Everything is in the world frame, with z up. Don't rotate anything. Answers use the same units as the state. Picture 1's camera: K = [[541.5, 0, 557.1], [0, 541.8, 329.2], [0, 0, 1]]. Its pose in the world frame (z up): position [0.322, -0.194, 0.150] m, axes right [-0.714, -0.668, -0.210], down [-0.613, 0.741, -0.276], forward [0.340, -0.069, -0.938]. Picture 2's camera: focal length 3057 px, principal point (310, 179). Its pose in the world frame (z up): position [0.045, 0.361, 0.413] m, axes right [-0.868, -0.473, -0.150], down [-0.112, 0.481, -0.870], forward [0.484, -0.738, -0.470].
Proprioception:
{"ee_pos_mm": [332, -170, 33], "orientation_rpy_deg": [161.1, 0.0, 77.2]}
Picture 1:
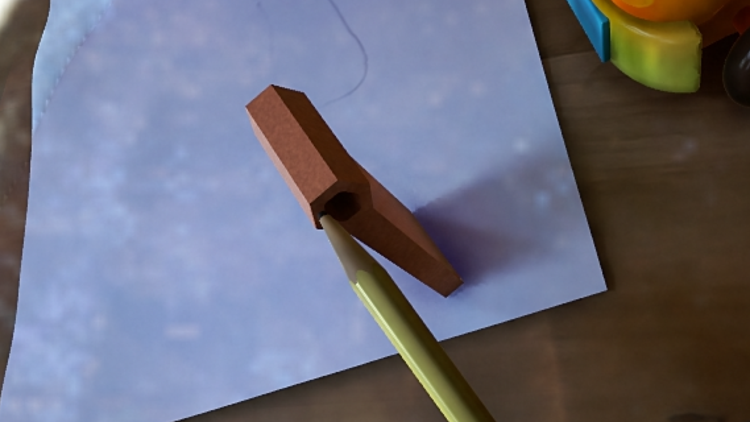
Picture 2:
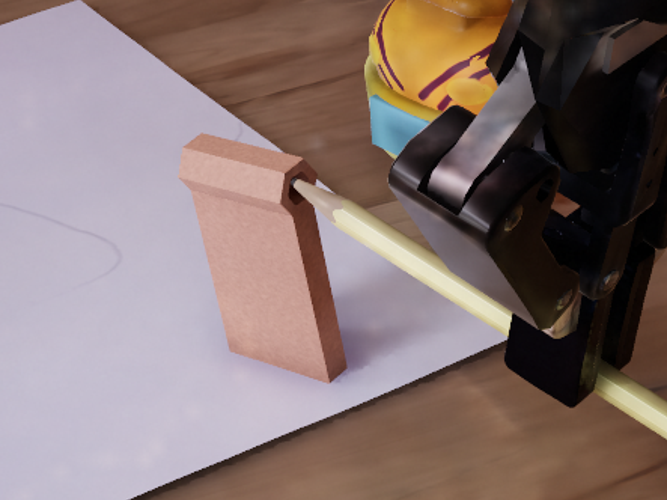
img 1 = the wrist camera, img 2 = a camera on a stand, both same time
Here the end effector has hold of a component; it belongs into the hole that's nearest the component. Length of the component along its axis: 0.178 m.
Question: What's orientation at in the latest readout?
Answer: [161.1, 0.0, 77.2]
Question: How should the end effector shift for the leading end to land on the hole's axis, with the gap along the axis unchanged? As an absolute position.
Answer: [331, -173, 29]
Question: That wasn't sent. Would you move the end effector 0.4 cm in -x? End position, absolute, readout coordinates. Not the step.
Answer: [328, -170, 33]
